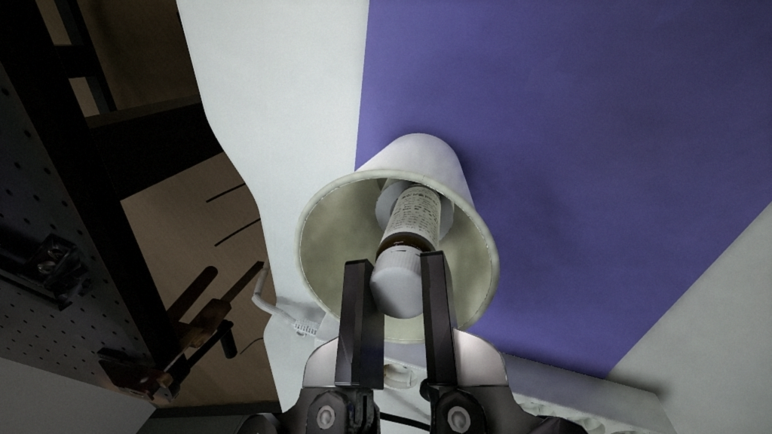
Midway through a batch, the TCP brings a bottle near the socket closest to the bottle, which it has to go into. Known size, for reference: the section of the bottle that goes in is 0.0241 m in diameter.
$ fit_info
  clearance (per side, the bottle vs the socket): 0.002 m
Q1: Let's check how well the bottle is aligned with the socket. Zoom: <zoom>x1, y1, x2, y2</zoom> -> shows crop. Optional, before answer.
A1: <zoom>310, 150, 560, 400</zoom>
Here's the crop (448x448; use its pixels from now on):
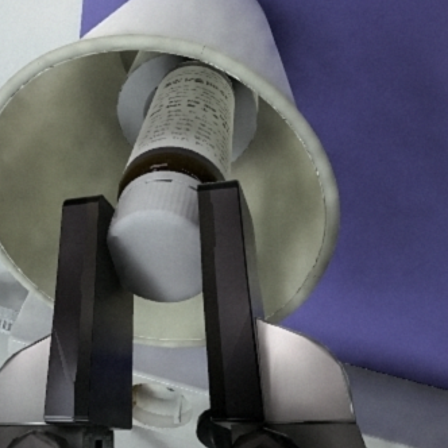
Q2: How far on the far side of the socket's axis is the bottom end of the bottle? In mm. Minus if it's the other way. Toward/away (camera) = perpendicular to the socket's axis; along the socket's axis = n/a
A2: -10.6
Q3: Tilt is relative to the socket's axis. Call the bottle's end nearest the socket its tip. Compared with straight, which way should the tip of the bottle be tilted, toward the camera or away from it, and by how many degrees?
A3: Toward the camera, 5.4°
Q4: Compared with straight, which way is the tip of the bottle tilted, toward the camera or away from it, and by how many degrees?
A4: Away from the camera, 5.4°
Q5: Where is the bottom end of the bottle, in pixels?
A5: (196, 95)
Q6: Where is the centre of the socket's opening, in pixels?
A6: (185, 117)
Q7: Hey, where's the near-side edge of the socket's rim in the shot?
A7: (194, 79)
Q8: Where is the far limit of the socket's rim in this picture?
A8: (176, 151)
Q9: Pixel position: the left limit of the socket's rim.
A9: (143, 107)
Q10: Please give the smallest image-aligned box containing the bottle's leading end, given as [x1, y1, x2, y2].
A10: [158, 59, 234, 129]
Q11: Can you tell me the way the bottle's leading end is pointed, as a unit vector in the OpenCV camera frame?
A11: [0.19, -0.42, 0.89]
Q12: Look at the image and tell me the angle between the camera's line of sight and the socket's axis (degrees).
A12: 30.6°
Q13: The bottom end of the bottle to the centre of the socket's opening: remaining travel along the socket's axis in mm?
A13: 3.2 mm
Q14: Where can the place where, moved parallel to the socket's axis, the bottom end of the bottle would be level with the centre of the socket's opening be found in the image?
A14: (197, 90)
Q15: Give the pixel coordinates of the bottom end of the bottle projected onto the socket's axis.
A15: (183, 122)
